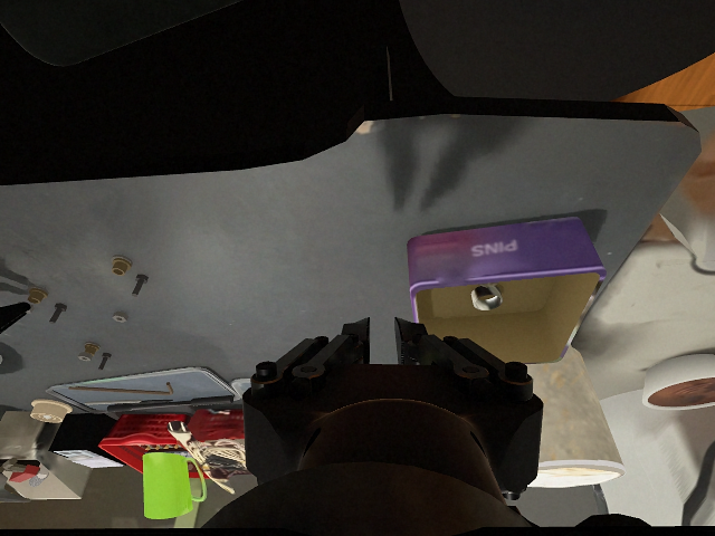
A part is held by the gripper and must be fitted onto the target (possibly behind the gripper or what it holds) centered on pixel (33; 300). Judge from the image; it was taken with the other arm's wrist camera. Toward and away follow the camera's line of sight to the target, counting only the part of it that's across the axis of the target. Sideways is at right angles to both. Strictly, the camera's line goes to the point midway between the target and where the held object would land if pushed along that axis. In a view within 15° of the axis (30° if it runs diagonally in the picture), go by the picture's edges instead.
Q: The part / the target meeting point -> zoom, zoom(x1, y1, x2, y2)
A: zoom(0, 250, 120, 370)
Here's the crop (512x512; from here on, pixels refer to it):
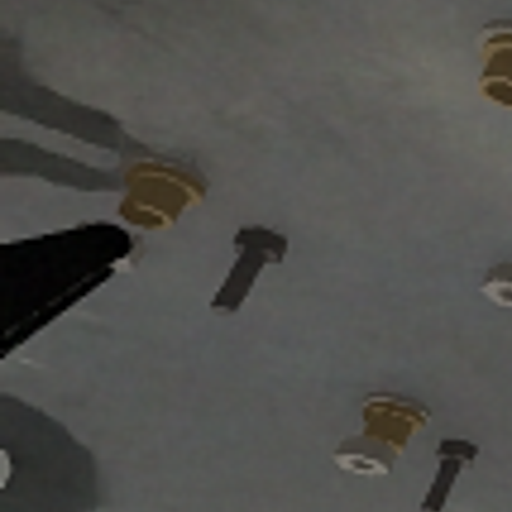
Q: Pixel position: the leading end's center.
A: (114, 236)
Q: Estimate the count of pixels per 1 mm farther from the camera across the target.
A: 2.2
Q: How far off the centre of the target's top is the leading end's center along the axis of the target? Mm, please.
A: 2.8 mm
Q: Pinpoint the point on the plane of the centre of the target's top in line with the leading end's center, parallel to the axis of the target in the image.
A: (121, 225)
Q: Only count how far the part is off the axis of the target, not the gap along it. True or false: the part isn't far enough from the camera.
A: False
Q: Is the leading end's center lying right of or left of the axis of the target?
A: left
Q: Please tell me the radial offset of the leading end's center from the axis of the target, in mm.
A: 7.7
